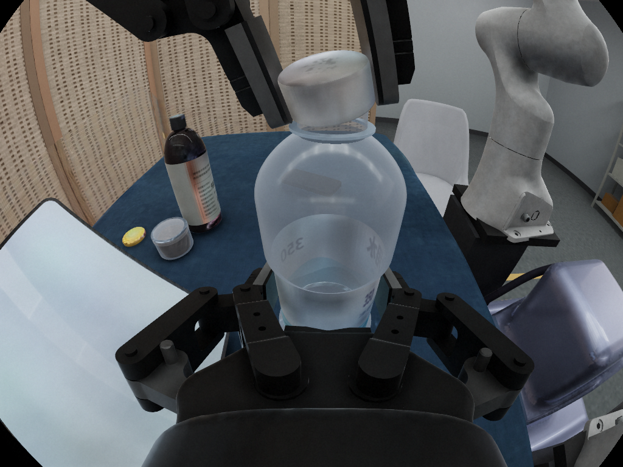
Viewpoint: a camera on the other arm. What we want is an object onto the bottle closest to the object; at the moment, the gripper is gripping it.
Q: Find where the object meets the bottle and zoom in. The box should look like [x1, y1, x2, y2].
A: [250, 10, 400, 160]
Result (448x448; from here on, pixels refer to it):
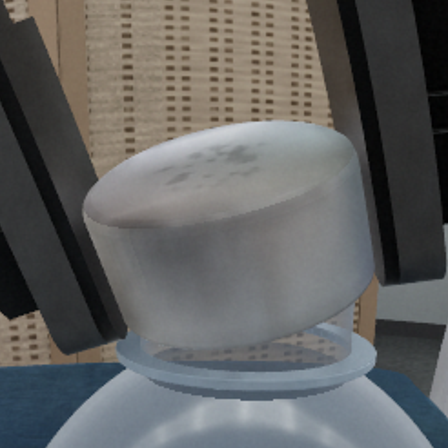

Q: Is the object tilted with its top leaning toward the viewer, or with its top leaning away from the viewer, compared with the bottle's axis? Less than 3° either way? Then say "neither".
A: Toward

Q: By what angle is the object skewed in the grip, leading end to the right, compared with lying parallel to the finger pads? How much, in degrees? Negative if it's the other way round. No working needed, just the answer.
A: 0

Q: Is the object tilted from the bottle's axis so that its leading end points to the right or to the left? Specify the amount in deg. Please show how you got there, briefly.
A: Leading end at (245, 277)
10 mm back along its center line: (225, 203)
If it were straight, that would be at (246, 195)
The difference has a component of 20.5 px to the left
At about 9.11 px/mm, that's 20.5 / 9.11 = 2.3 mm
Its top leans asin(2.3 / 10) = 13° that way, so its leading end points to the right
Answer: 13° right

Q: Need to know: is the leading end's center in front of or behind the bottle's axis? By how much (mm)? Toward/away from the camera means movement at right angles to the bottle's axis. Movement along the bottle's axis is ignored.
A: 0.1 mm behind

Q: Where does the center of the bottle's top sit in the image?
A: (246, 340)

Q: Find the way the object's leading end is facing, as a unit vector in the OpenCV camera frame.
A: [0.26, 0.52, 0.81]

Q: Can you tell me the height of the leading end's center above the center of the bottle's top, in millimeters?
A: 7.8

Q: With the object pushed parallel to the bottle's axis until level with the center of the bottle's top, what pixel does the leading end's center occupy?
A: (244, 340)
